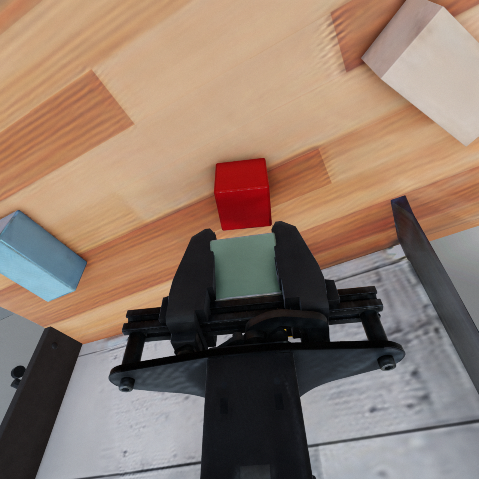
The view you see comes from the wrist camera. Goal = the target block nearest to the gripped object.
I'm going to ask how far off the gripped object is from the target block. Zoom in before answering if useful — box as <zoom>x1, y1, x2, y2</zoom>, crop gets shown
<zoom>100, 130, 300, 330</zoom>
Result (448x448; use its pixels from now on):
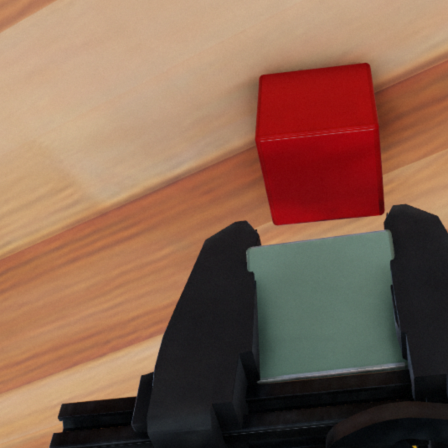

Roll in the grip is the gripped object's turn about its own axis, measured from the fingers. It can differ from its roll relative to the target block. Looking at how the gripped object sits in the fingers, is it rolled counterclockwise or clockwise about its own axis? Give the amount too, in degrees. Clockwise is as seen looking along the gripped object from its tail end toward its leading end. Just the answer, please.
Counterclockwise, 1 deg

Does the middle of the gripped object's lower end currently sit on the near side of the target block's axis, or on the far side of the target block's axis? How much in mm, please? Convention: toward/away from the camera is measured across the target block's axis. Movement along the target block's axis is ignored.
Near side, 2.0 mm

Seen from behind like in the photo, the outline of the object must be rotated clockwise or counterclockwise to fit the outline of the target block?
clockwise

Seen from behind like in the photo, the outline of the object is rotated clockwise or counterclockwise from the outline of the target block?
counterclockwise

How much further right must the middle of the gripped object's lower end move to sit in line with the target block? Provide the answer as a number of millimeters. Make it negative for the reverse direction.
0.2

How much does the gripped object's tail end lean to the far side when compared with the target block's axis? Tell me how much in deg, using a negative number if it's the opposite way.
18

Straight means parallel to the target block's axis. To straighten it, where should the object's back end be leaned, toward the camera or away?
It should be leaned toward the camera.

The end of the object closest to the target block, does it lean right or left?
It leans left.
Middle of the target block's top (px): (323, 180)
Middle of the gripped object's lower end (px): (326, 268)
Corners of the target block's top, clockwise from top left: (253, 139), (379, 125), (385, 216), (273, 228)
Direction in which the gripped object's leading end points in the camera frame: [-0.07, -0.88, 0.47]
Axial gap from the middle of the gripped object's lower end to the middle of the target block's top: 32.6 mm
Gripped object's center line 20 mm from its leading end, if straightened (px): (329, 341)
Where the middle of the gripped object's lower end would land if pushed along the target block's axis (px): (321, 173)
